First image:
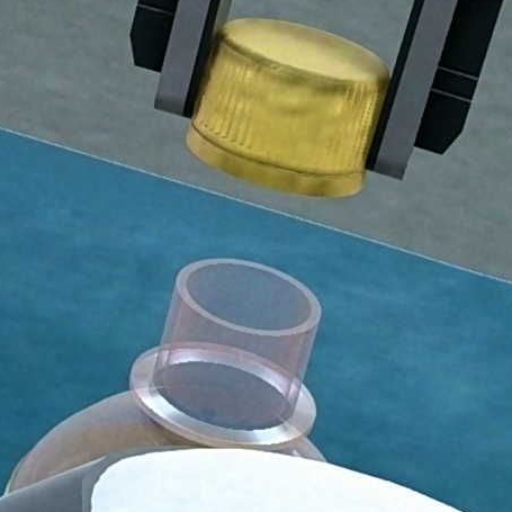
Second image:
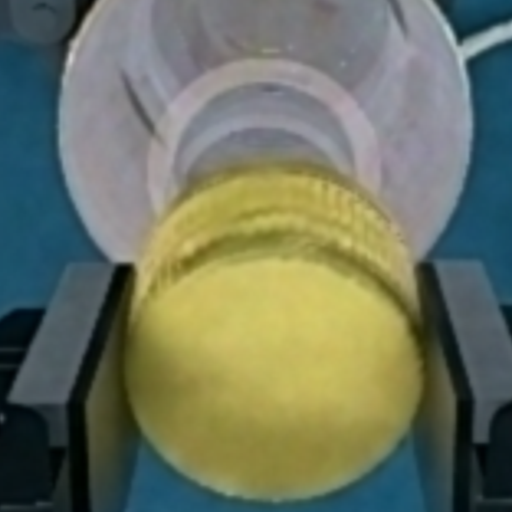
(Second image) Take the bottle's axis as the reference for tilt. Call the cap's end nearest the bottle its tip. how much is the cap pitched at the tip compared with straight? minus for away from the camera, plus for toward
+8.4°
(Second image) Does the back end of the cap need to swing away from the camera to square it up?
No
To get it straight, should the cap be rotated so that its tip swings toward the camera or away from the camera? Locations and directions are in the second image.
Away from the camera
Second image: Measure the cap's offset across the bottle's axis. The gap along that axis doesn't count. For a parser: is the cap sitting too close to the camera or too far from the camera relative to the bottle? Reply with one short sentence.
It is too far from the camera.
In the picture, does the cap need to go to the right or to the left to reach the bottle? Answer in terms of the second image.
It needs to go to the left.
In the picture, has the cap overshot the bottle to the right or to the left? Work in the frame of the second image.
It has overshot to the right.
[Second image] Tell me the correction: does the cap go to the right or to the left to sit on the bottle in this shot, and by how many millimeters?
To the left, 2 millimeters
